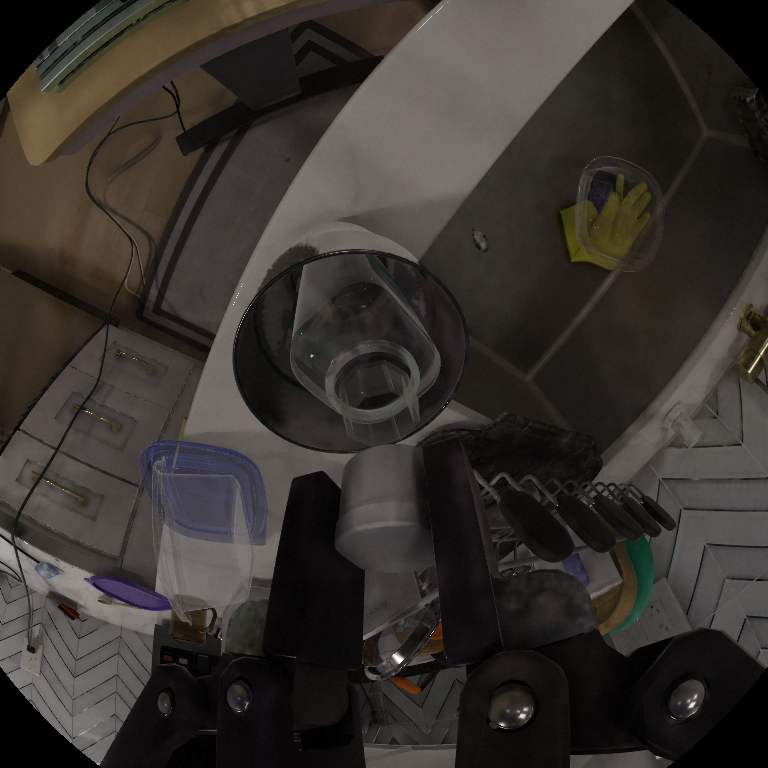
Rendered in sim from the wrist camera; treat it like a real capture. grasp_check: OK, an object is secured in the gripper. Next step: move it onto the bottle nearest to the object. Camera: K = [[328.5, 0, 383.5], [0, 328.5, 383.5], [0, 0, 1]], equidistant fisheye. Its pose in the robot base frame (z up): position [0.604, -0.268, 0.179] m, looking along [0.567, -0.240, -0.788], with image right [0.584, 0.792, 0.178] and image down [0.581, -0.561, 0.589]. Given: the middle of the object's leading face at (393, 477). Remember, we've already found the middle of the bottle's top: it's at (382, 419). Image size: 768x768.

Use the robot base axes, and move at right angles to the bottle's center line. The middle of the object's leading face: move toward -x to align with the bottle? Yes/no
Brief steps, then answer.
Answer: Move to the right ≈ 0.9 mm, along [0.44, 0.90, 0.00]
Move away from the viewer ≈ -10.1 mm, along [0.90, -0.44, 0.00]
x: 0.9 × 0.44 + -10.1 × 0.9 = -8.7 mm
=> yes
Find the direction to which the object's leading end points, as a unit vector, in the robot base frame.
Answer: [0.12, 0.13, -0.98]
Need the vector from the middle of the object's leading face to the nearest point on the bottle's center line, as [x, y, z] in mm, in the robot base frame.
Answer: [-8.7, 5.3, 0.0]
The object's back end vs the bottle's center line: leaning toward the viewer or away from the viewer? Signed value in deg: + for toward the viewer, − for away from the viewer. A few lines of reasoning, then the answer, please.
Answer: If it were straight, the object would be seen about 54° from end-on
It's seen about 52° from end-on
Its back end leans 54 - 52 = 2° toward the viewer, so its leading end points away from the viewer
=> 2
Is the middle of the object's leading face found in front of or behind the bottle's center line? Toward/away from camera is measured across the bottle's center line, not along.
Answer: behind
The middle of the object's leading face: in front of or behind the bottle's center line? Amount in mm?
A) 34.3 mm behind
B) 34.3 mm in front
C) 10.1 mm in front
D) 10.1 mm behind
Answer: D
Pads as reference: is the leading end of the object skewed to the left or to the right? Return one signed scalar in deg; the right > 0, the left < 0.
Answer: 0
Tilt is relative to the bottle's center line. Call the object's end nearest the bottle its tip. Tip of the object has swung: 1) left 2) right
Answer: 2
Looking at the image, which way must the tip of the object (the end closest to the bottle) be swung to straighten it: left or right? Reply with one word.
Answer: left
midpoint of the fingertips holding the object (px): (386, 482)
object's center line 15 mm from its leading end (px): (394, 536)
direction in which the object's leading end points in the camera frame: [0.00, -0.59, 0.81]
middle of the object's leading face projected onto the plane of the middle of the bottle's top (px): (386, 449)
